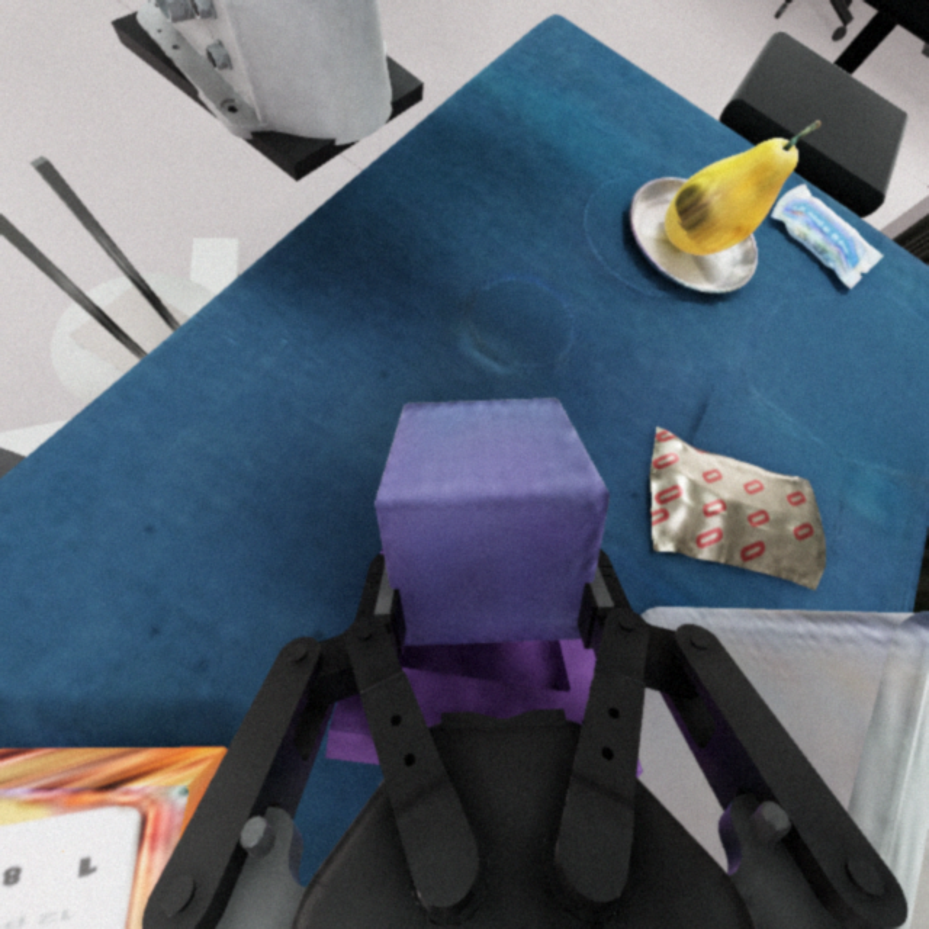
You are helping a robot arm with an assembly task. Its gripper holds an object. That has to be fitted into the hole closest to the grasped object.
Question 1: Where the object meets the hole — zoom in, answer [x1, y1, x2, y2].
[250, 360, 640, 750]
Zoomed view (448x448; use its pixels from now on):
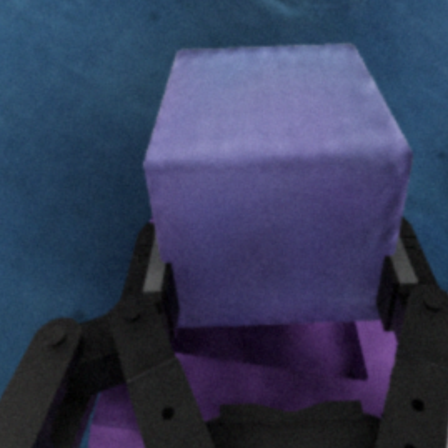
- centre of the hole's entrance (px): (262, 277)
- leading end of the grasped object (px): (270, 244)
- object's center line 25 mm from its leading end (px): (270, 196)
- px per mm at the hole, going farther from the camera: 1.8
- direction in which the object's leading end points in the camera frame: [0.03, 0.85, 0.53]
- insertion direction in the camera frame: [-0.22, 0.86, 0.46]
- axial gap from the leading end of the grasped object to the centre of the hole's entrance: 0.014 m
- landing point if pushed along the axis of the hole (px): (262, 268)
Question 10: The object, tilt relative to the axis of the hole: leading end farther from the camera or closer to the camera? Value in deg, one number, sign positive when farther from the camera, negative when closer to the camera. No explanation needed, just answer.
8
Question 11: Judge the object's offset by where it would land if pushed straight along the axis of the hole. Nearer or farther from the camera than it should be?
farther
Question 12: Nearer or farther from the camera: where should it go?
nearer
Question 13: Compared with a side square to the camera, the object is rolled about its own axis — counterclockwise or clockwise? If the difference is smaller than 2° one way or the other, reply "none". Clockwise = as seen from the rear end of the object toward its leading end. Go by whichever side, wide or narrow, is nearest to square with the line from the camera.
counterclockwise
